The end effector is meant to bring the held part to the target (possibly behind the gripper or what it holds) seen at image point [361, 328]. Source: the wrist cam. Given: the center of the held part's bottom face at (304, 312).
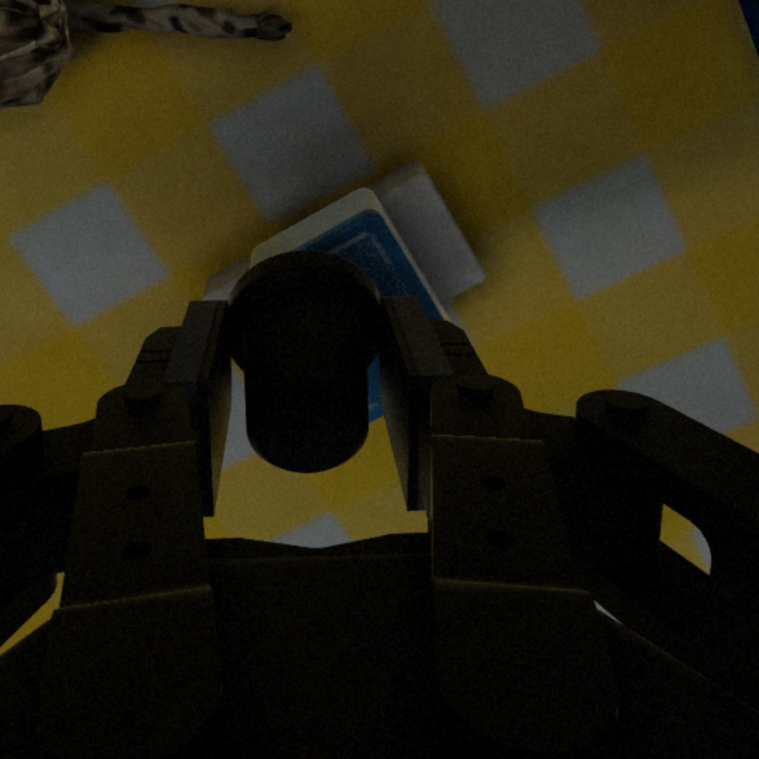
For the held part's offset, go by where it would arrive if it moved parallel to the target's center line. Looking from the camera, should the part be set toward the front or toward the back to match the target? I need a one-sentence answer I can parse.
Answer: It should be set toward the back.

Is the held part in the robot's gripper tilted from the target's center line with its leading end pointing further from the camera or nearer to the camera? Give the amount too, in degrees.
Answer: nearer, 10°
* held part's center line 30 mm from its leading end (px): (307, 422)
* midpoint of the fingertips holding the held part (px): (306, 361)
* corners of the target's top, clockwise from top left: (241, 284), (376, 208), (475, 370), (347, 436)
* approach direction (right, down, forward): [-0.04, -0.34, 0.94]
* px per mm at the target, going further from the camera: 4.3
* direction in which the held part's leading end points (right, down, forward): [-0.03, -0.50, 0.86]
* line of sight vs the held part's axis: 37°
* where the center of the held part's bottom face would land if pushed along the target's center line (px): (304, 302)
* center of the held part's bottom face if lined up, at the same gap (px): (363, 339)
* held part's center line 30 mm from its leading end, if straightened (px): (309, 396)
